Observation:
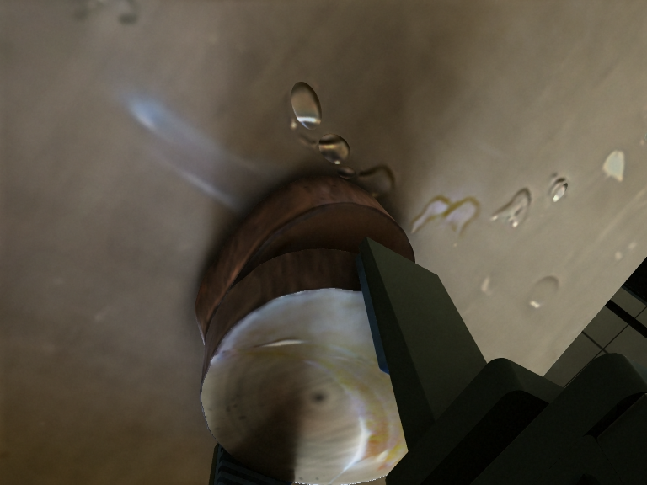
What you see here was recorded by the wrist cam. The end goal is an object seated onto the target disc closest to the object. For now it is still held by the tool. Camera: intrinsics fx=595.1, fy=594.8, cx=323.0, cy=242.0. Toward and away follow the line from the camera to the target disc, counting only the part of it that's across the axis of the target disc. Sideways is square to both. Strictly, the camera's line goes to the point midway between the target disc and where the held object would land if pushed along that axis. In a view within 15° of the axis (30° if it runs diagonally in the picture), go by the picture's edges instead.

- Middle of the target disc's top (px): (313, 303)
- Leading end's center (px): (325, 353)
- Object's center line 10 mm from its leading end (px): (327, 376)
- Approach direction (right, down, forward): [-0.32, -0.47, 0.82]
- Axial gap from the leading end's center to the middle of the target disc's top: 10.8 mm
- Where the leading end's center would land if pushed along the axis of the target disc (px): (314, 331)
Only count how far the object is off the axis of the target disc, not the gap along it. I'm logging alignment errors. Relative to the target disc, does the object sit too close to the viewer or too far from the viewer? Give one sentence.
It sits too far from the viewer.
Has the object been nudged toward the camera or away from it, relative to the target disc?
Away from it
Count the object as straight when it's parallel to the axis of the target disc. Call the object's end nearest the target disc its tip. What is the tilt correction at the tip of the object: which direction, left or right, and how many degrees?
Left, 15.4°
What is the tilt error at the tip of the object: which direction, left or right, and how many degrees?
Right, 15.4°
